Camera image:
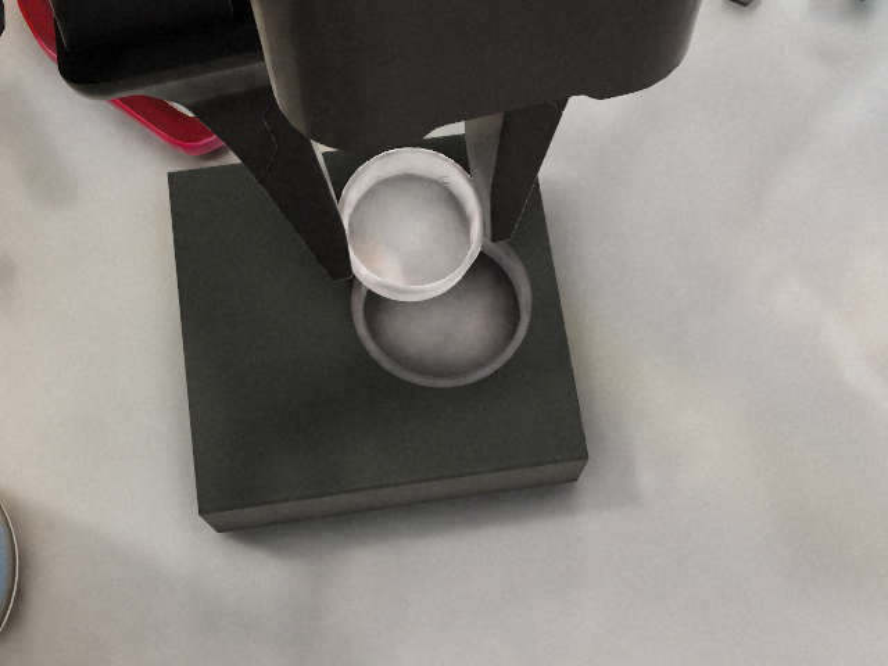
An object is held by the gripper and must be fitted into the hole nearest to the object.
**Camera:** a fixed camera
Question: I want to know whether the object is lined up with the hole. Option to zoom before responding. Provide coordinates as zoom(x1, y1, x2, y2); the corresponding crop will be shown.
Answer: zoom(250, 60, 630, 440)
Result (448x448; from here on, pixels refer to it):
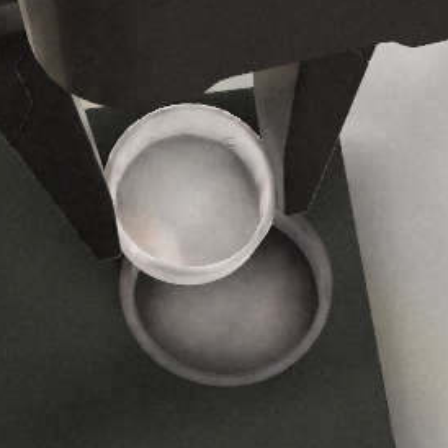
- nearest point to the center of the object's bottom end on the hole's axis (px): [226, 270]
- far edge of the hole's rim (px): [223, 194]
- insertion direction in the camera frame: [0.00, 0.29, 0.96]
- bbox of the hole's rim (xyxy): [130, 194, 321, 375]
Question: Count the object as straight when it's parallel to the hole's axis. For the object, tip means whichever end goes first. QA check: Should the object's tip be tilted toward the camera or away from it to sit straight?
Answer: The tip should be tilted 10° toward the camera.
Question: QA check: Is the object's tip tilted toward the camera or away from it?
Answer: The tip is tilted 10° away from the camera.
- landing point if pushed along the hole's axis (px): [188, 221]
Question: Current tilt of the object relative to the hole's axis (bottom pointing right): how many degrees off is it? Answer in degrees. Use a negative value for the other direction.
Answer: -3
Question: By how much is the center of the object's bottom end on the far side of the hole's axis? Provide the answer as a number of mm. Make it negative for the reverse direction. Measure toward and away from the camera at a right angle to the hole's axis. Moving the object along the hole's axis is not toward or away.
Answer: 11.6
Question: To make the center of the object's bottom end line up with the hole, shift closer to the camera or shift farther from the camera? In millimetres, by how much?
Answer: closer, 11.6 mm
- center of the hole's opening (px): [226, 283]
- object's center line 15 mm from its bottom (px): [190, 187]
